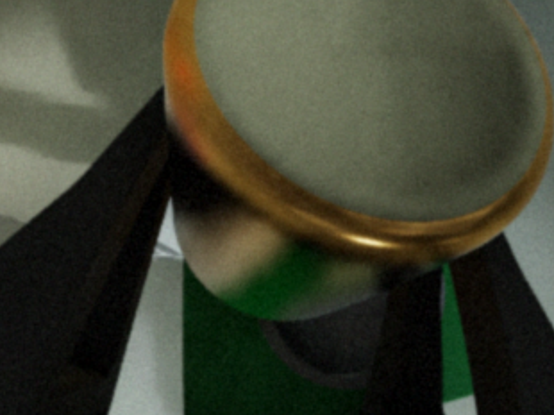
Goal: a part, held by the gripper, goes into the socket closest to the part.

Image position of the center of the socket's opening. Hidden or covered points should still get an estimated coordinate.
(356, 289)

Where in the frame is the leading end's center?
(287, 208)

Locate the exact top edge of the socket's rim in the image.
(350, 206)

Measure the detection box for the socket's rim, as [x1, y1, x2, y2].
[268, 206, 434, 376]

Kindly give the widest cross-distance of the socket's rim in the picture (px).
171 px

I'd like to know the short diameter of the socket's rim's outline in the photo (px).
167 px

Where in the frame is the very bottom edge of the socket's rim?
(361, 376)

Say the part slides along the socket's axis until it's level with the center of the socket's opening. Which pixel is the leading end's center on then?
(266, 238)

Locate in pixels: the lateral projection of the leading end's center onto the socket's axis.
(401, 272)

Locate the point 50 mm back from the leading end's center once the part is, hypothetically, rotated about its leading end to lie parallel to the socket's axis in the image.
(359, 90)

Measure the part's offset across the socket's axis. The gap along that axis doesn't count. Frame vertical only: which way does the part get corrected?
Toward the bottom

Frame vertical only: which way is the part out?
Toward the top

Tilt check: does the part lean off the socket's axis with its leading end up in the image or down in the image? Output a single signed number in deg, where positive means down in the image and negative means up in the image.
-1

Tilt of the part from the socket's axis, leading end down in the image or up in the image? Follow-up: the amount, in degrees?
Up, 1°

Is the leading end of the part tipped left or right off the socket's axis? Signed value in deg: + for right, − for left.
1
